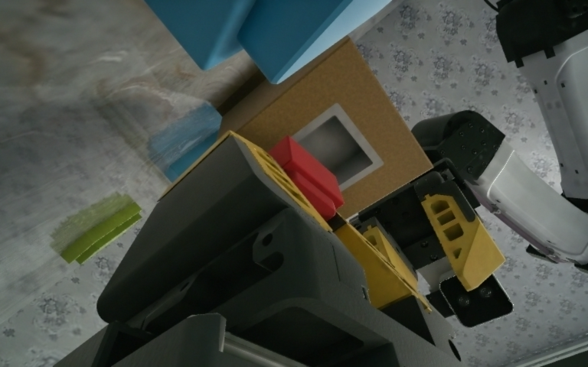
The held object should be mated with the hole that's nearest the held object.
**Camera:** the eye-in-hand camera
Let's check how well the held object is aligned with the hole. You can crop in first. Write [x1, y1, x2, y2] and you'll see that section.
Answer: [150, 0, 420, 270]
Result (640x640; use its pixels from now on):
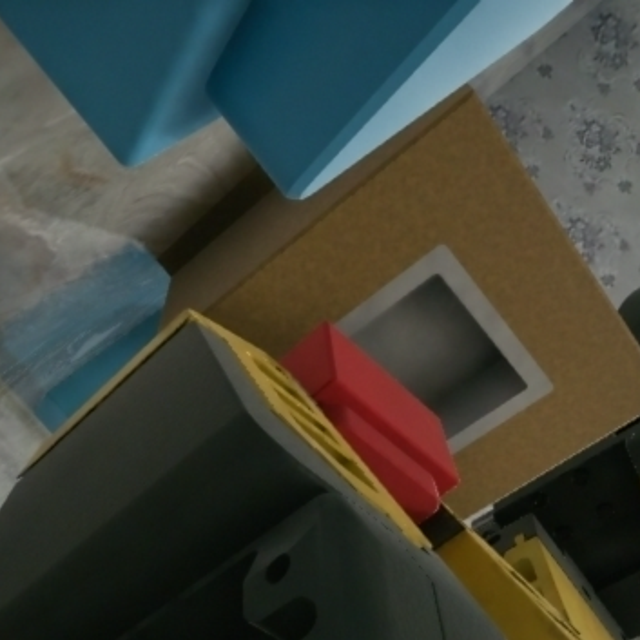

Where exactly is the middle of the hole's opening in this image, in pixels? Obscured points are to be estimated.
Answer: (415, 381)

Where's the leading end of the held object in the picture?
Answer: (325, 423)

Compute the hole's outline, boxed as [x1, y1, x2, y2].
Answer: [297, 271, 529, 472]

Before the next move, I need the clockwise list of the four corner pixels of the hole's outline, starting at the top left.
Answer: (297, 375), (437, 271), (529, 387), (397, 472)

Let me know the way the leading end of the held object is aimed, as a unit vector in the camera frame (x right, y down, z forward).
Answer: [-0.09, -0.59, 0.80]

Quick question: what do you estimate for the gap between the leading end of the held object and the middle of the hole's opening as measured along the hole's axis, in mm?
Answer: 17.2 mm

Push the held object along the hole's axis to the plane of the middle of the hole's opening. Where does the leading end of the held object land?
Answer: (320, 375)

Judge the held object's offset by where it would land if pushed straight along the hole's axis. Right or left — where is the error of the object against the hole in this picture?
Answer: Left

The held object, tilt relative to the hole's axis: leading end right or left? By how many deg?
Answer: left, 1 deg

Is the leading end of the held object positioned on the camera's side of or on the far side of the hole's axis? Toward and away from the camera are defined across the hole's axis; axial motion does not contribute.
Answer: camera's side

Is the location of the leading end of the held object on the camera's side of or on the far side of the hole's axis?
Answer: camera's side

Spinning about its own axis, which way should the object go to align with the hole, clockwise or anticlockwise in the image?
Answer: It should go clockwise.

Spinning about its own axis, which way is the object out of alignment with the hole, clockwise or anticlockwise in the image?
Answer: It's out anticlockwise.

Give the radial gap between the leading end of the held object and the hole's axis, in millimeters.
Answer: 20.4 mm
